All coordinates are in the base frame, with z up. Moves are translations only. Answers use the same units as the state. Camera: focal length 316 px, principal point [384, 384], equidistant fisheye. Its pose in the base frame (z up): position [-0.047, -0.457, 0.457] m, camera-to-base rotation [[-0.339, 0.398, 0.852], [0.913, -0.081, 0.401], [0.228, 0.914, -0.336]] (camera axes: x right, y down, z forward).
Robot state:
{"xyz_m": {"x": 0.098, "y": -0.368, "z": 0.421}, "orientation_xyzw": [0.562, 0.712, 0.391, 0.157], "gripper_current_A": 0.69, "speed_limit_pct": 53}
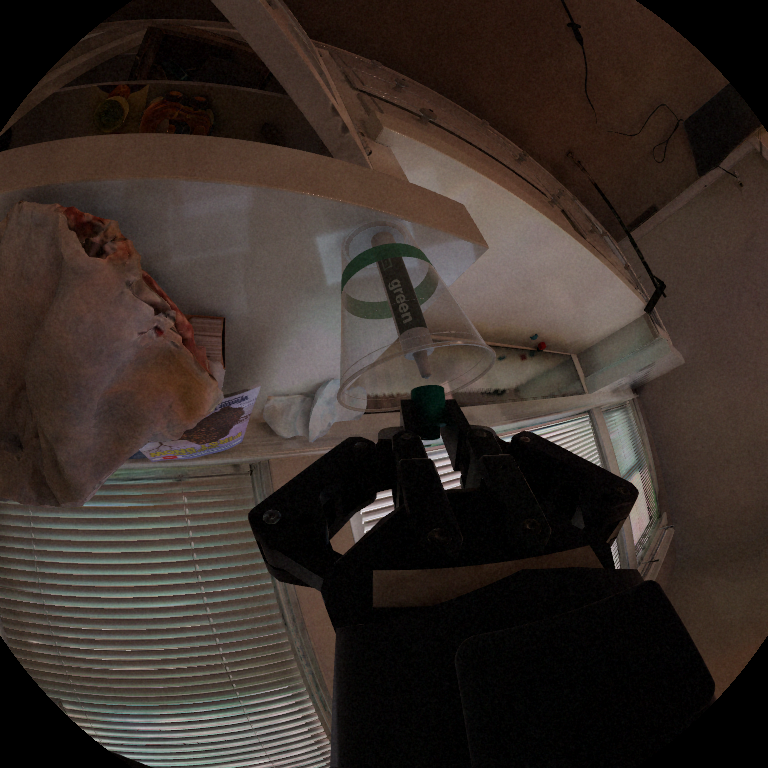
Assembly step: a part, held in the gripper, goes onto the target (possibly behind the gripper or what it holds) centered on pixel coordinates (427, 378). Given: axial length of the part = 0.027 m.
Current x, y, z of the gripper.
{"x": 0.098, "y": -0.368, "z": 0.421}
